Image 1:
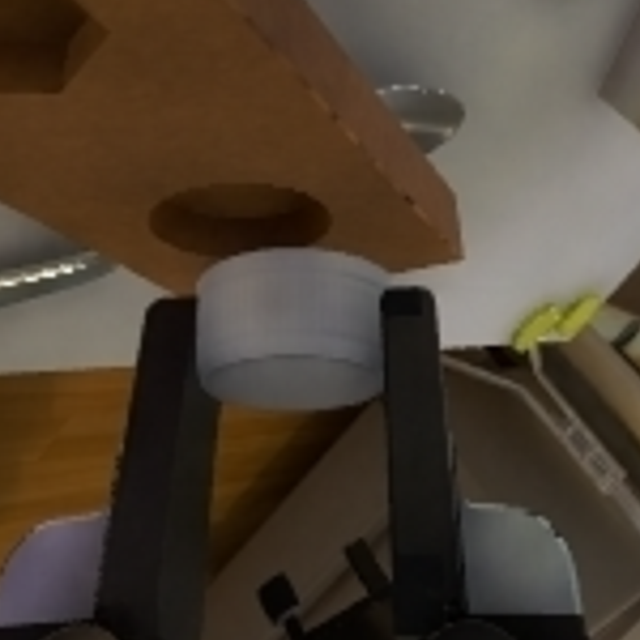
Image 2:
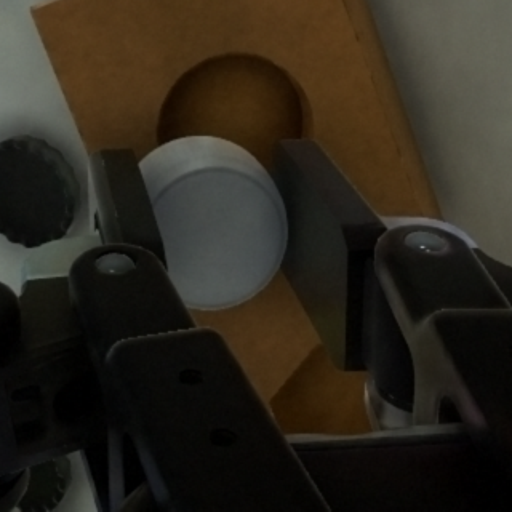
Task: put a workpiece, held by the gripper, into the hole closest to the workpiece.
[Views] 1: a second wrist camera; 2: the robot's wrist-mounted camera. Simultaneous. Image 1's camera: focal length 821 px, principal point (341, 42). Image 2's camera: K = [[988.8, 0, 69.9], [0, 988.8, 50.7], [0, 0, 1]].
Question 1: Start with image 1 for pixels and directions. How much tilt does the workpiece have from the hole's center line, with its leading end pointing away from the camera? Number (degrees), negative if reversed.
3.0
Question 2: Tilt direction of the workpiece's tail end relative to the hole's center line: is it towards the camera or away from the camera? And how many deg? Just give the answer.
towards, 3.0 degrees
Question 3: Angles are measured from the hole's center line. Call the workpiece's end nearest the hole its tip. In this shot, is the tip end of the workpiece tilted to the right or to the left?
It's tilted to the right.
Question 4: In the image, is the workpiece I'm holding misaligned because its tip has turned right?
Yes
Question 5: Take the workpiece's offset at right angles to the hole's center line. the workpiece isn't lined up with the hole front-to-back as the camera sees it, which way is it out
forward, toward the camera
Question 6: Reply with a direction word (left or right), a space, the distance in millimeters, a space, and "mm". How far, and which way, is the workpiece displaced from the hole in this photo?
right 8.6 mm
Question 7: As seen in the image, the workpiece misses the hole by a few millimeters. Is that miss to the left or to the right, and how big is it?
To the right, 8.6 mm
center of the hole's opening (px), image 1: (240, 224)
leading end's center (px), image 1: (296, 290)
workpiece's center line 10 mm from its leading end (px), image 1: (295, 362)
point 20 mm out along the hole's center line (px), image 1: (237, 348)
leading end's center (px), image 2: (197, 213)
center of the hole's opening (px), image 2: (235, 131)
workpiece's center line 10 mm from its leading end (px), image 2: (209, 232)
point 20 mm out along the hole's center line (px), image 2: (260, 153)
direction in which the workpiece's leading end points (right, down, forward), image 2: [-0.07, -0.16, 0.98]
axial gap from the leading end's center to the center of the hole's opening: 1.56 cm
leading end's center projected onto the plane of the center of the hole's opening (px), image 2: (183, 191)
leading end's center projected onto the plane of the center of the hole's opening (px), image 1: (295, 190)
